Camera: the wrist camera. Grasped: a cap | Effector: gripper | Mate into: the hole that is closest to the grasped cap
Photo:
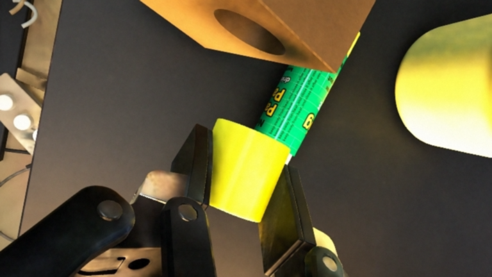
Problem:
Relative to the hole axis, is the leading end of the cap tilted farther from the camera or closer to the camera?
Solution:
farther
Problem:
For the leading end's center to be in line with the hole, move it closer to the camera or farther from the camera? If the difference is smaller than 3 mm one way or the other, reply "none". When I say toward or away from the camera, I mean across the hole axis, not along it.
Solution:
farther
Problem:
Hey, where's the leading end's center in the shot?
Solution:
(253, 134)
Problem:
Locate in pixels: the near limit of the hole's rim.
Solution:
(252, 20)
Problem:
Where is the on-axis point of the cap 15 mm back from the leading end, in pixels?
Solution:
(238, 170)
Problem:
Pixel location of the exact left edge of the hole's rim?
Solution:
(213, 13)
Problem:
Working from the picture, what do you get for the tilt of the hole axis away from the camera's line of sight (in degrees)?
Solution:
74
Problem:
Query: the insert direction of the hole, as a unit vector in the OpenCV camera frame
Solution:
[0.48, -0.88, 0.02]
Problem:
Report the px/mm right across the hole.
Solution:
2.5
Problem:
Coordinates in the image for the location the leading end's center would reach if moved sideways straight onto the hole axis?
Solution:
(207, 110)
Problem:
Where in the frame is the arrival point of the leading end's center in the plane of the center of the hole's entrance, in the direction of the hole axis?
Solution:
(298, 52)
